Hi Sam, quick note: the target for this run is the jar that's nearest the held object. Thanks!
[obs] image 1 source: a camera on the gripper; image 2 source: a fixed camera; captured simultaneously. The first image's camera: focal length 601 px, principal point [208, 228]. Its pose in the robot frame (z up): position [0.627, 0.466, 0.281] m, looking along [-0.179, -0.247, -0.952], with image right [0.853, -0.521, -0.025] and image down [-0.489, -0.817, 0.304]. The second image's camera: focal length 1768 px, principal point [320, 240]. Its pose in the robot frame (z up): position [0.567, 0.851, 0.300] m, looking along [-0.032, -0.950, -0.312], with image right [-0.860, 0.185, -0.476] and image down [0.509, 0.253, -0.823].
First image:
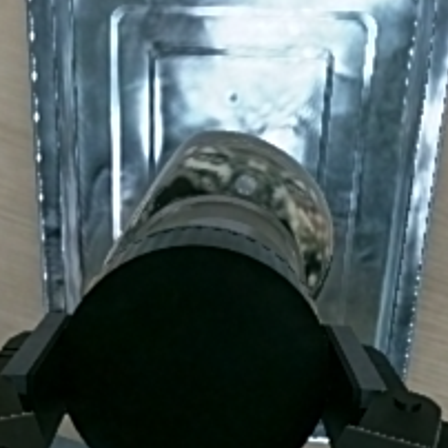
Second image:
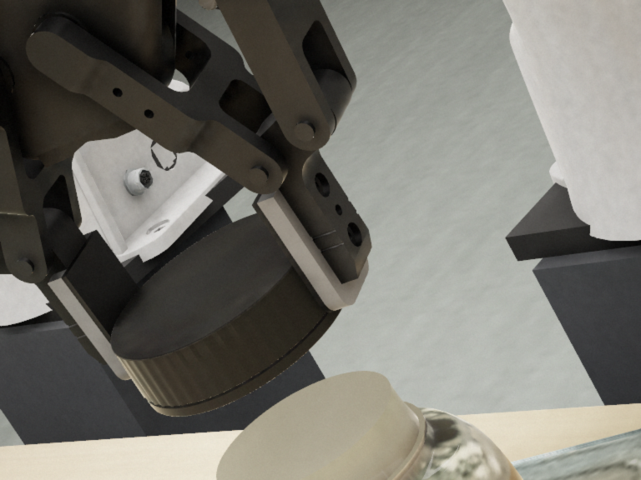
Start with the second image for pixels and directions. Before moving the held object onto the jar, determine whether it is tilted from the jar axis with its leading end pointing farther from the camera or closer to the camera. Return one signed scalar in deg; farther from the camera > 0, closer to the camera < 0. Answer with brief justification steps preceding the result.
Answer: If it were straight, the held object would be seen about 70° from end-on
It's seen about 67° from end-on
Its rear end leans 70 - 67 = 3° closer to the camera, so its leading end points farther from the camera
=> 3
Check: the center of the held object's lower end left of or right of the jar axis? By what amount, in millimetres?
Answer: right, 0.6 mm
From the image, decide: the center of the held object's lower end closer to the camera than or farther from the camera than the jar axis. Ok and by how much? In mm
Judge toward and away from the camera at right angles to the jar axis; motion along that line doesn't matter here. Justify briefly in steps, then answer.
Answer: The second image: leading end at [248, 336], jar at [302, 430]
The first image: leading end at [197, 342], jar at [211, 301]
Let g be the gap along the axis, d the offset away from the second image's camera, and s the offset to the right in the second image
s ≈ 0.6 mm
In the second image it looks 29.1 mm out along the axis: 0.92 g + 0.39 d = 29.1
In the first image it looks -3.2 mm across the axis (right is positive): 0.58 d - 0.81 s = -3.2
Solving: g = 33.6 mm, d = -4.7 mm
=> closer, 4.7 mm
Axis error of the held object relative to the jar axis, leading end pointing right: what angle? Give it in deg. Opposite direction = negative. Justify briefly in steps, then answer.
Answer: Leading end at [248, 336]
10 mm back along its center line: [228, 308]
If it were straight, that would be at [229, 306]
The difference has a component of 2.2 px left
At about 3.77 px/mm, that's 2.2 / 3.77 = 0.6 mm
Its rear end leans asin(0.6 / 10) = 3° that way, so its leading end points right
=> 3
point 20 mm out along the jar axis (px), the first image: [210, 331]
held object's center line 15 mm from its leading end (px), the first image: [195, 368]
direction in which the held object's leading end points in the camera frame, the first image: [0.01, -0.22, 0.97]
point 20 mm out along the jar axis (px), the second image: [267, 373]
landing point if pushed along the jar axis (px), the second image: [308, 435]
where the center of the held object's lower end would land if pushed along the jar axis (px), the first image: [202, 291]
